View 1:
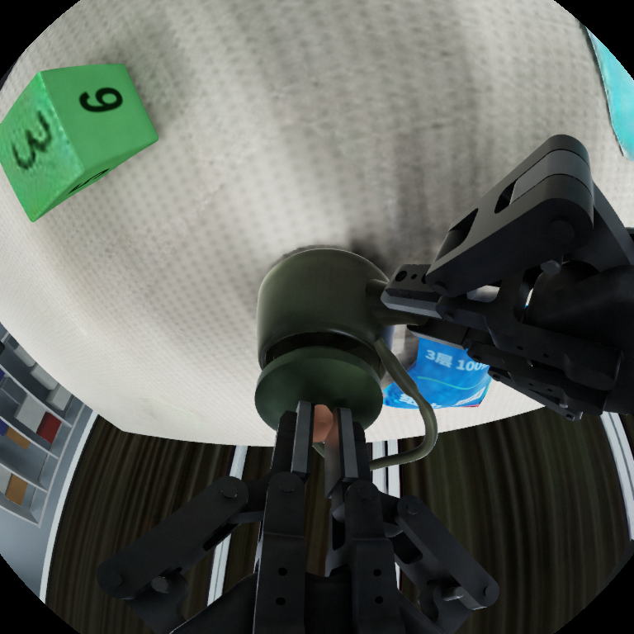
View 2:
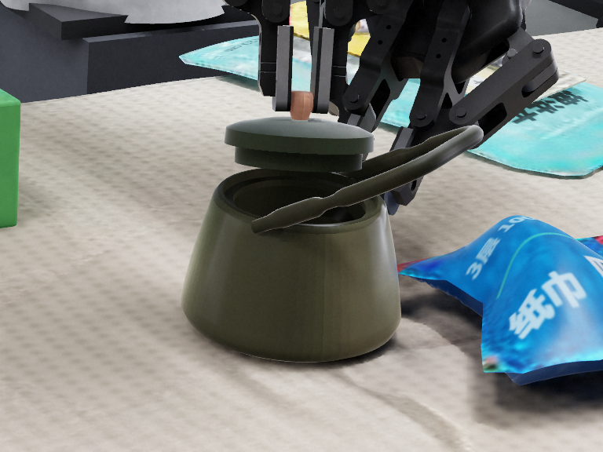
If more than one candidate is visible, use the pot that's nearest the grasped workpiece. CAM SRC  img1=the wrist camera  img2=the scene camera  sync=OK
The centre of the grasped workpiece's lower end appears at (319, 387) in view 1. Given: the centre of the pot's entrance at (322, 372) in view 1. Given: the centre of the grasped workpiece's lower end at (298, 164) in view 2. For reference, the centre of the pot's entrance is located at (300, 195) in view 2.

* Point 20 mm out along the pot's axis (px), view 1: (319, 402)
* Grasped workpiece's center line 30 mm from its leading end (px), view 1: (318, 431)
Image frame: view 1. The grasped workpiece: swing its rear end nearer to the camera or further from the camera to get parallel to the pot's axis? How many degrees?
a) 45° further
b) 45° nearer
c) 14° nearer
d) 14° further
d
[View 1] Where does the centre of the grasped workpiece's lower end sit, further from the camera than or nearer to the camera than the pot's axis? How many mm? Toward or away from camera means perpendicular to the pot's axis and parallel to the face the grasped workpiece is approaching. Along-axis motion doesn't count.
Nearer, 4.1 mm
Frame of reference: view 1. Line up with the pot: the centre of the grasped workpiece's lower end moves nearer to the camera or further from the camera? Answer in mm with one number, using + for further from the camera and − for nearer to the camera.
4.1
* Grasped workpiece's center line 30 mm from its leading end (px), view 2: (301, 96)
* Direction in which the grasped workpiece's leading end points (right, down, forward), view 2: [-0.06, 0.99, 0.13]
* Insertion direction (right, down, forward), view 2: [-0.08, 0.93, 0.37]
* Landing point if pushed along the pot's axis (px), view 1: (320, 368)
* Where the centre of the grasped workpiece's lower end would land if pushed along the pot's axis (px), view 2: (295, 191)
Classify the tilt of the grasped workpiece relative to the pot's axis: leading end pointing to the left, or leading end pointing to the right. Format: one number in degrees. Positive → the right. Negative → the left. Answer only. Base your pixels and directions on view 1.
-3
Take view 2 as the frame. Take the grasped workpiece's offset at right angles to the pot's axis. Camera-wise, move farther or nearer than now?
Nearer
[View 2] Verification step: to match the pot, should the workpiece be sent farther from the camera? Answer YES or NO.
NO
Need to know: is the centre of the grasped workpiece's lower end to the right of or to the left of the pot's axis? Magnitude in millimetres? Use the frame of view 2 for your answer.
Left, 2.3 mm
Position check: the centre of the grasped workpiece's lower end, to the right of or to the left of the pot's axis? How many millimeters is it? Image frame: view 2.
Left, 2.3 mm
